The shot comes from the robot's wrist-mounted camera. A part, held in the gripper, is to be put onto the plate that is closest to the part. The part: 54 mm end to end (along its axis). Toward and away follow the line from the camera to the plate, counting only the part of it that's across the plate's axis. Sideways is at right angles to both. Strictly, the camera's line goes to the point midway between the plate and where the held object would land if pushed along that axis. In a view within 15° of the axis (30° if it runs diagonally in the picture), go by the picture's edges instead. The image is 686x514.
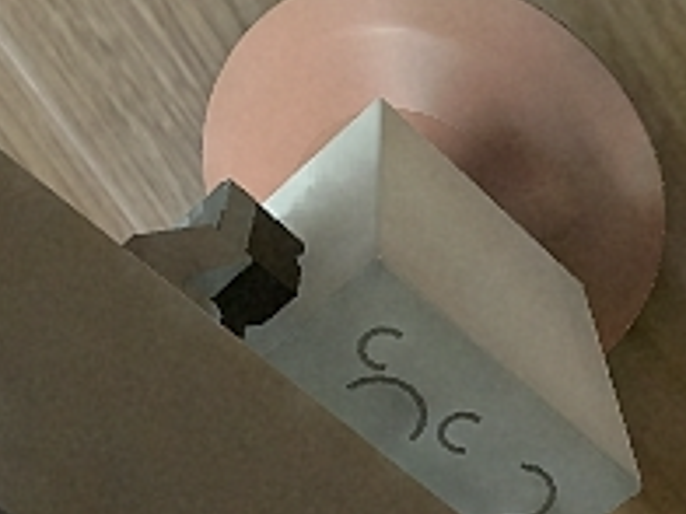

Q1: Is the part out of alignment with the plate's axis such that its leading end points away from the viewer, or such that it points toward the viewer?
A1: Away

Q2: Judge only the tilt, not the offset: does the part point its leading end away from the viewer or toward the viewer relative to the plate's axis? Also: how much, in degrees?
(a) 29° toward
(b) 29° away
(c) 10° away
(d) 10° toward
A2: c

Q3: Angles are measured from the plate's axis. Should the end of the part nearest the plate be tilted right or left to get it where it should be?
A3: right

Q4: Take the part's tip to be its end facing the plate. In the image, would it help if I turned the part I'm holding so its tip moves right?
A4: Yes

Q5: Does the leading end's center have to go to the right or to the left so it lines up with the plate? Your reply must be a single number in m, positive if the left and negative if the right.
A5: 0.0023

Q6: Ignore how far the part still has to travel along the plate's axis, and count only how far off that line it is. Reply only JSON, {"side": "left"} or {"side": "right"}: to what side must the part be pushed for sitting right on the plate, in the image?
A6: {"side": "left"}

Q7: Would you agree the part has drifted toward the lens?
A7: Yes

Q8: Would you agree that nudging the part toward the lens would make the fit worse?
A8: Yes
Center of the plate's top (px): (404, 224)
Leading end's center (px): (379, 283)
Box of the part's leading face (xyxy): [173, 93, 584, 446]
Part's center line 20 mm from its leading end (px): (379, 348)
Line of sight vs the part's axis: 32°
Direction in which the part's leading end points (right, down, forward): [-0.02, -0.43, 0.90]
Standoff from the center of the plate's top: 0.0230 m
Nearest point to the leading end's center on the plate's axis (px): (364, 283)
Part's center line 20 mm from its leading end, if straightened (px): (339, 344)
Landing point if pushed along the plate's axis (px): (418, 225)
